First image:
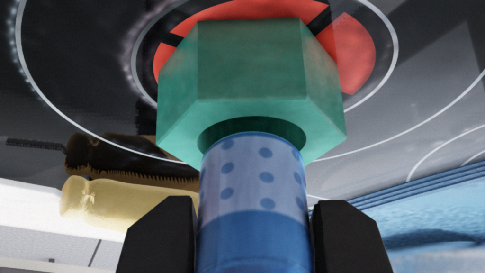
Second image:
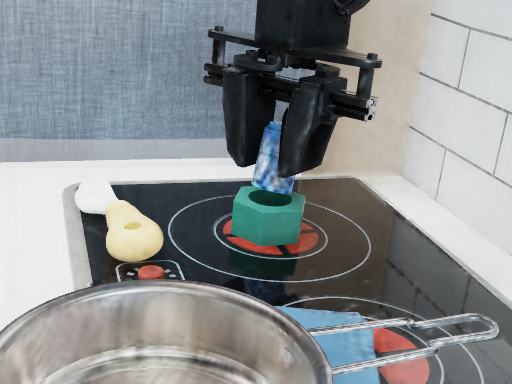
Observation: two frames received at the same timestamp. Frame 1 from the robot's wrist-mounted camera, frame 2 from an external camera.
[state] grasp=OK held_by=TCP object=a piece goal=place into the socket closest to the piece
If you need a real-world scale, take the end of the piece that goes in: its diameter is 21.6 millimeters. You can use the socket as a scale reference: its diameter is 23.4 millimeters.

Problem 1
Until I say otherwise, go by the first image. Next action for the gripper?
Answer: Tilt the piece's back end 16 deg farther from the camera, pivoting on its leading end. Then guide it straight in.

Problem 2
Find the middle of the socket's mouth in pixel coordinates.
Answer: (251, 143)

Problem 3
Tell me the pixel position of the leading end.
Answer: (252, 164)

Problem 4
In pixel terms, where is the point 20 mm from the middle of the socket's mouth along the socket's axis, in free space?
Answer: (255, 232)

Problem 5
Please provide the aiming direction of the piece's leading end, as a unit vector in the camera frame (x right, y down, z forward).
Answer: [0.00, -0.73, 0.68]

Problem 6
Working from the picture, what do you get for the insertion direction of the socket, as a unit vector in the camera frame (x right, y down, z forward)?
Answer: [-0.03, -0.89, 0.46]

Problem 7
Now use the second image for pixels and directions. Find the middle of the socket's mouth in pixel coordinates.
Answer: (270, 197)

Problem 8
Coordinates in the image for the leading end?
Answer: (270, 189)

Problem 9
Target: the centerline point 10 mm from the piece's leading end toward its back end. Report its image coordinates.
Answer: (275, 170)

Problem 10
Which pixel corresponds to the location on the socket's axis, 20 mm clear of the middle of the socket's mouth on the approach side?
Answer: (274, 162)

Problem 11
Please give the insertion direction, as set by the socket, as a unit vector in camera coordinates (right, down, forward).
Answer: [-0.09, 0.93, 0.36]

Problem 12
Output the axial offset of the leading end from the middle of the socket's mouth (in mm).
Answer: 5

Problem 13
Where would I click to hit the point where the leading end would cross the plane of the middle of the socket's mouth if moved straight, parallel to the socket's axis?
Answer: (269, 197)

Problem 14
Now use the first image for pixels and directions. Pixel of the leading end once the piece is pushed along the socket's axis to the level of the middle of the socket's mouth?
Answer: (251, 143)
